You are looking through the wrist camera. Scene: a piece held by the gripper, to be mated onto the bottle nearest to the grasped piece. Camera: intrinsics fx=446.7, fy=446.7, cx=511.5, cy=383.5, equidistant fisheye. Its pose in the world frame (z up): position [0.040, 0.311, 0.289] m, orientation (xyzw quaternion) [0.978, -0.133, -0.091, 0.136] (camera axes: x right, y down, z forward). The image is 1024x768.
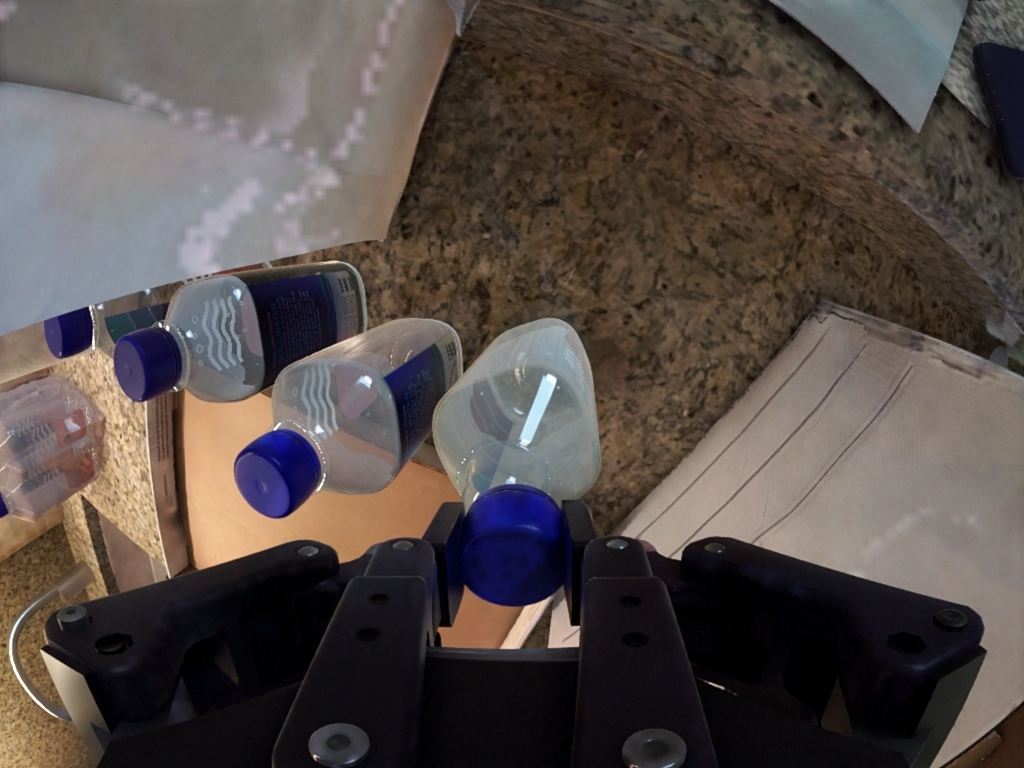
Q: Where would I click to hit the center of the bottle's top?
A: (493,514)
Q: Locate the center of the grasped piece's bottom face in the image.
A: (514,523)
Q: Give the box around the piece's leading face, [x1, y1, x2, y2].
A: [466, 481, 563, 560]
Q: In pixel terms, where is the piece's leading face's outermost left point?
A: (466,513)
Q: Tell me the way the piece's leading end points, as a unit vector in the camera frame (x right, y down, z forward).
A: [0.02, -0.30, 0.95]
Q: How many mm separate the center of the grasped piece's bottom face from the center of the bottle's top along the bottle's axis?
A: 5.1 mm
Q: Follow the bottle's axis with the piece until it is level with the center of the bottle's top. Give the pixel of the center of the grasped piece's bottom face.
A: (516,514)
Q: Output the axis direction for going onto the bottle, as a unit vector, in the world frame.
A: [0.00, 0.00, -1.00]
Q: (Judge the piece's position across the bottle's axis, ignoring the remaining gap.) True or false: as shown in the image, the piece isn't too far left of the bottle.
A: True
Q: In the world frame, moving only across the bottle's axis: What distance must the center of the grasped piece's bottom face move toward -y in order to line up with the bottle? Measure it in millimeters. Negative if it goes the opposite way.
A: -1.3
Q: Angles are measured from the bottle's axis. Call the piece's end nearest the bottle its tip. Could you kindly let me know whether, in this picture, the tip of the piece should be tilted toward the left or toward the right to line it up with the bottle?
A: The tip should be tilted toward the right.
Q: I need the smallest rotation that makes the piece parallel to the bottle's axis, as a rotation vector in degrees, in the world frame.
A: [-2, -7, 0]
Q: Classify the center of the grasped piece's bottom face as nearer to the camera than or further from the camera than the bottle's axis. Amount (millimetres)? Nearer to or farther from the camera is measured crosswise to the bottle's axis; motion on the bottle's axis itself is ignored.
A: 2.4 mm nearer
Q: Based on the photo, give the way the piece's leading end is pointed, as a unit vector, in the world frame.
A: [-0.12, 0.04, -0.99]
